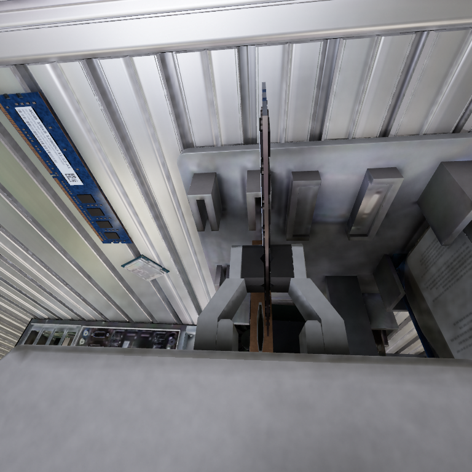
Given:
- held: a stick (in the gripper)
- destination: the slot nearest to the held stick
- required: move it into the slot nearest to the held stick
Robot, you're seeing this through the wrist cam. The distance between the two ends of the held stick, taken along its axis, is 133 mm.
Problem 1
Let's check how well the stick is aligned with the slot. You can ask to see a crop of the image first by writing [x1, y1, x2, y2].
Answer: [180, 170, 410, 400]
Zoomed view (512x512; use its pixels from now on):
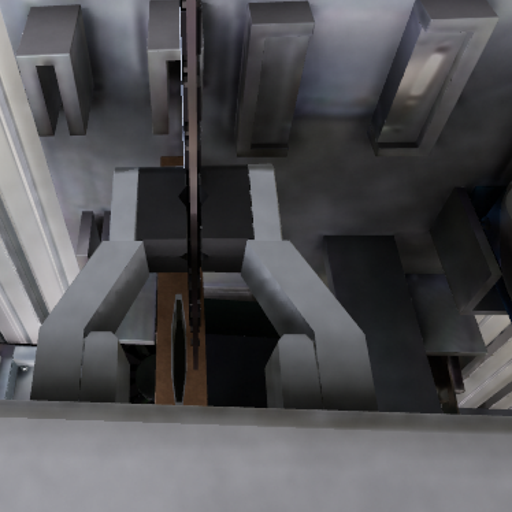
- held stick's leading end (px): (194, 320)
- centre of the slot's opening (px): (178, 347)
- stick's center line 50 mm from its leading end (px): (193, 218)
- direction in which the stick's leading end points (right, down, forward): [0.09, 0.70, 0.71]
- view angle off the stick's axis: 28°
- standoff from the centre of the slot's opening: 4.7 mm
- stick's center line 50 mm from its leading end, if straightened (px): (195, 230)
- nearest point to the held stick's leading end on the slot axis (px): (178, 341)
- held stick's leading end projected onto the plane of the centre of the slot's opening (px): (194, 327)

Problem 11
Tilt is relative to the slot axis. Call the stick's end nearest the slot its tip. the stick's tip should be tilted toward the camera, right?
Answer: no

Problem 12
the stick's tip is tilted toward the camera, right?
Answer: yes

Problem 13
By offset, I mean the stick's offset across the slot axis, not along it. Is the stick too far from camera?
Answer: Yes

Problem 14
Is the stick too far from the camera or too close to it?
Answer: Too far from the camera, by 6.5 mm.
